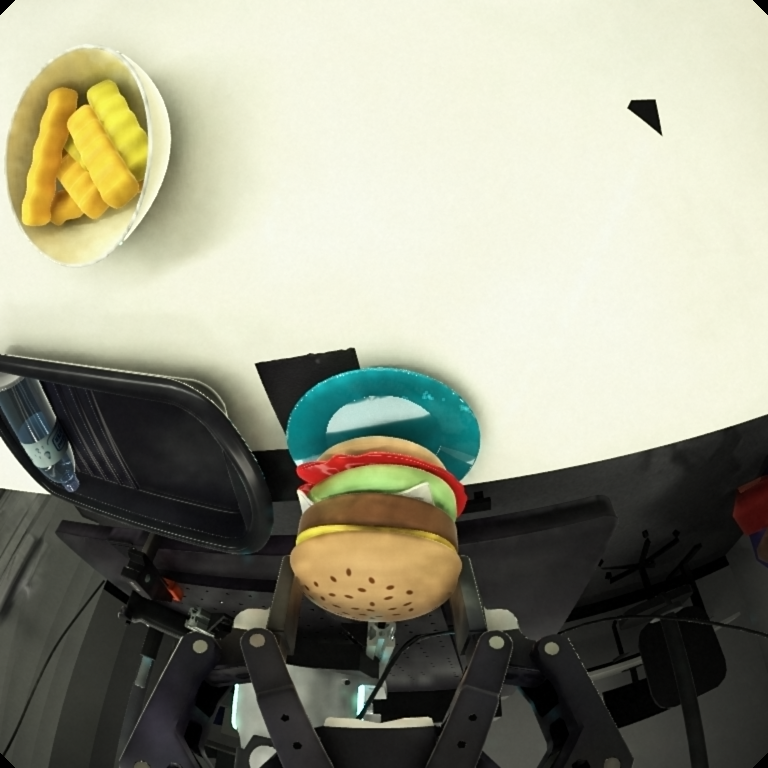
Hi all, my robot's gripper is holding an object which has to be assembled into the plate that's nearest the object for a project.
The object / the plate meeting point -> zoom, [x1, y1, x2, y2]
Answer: [190, 340, 540, 690]
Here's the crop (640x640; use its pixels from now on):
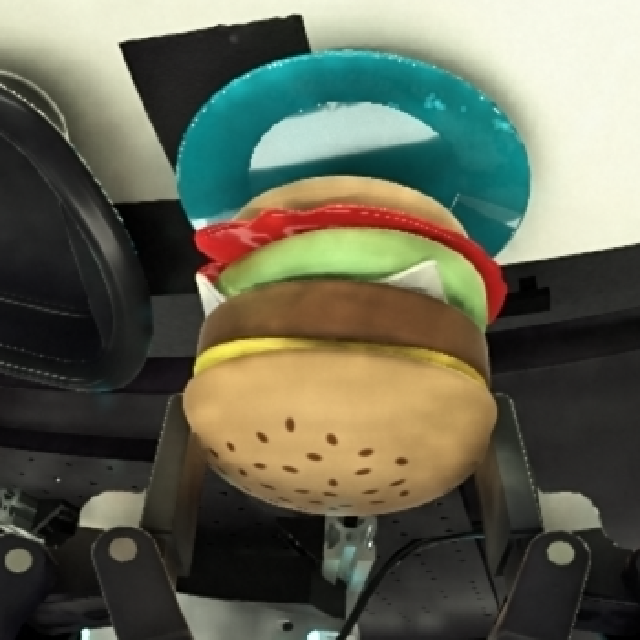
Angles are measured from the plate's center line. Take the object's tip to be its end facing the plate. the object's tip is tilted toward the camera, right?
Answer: yes
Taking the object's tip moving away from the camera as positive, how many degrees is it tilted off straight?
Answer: -4.8°
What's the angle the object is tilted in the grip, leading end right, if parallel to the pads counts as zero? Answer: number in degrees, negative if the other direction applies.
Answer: 2.1
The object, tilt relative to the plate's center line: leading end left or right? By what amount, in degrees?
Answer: 0.7 degrees left
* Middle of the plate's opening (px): (353, 200)
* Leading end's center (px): (347, 245)
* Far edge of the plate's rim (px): (347, 297)
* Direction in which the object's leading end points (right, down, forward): [0.03, -0.66, 0.75]
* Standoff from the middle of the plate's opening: 15 mm
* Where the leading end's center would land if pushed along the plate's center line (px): (349, 203)
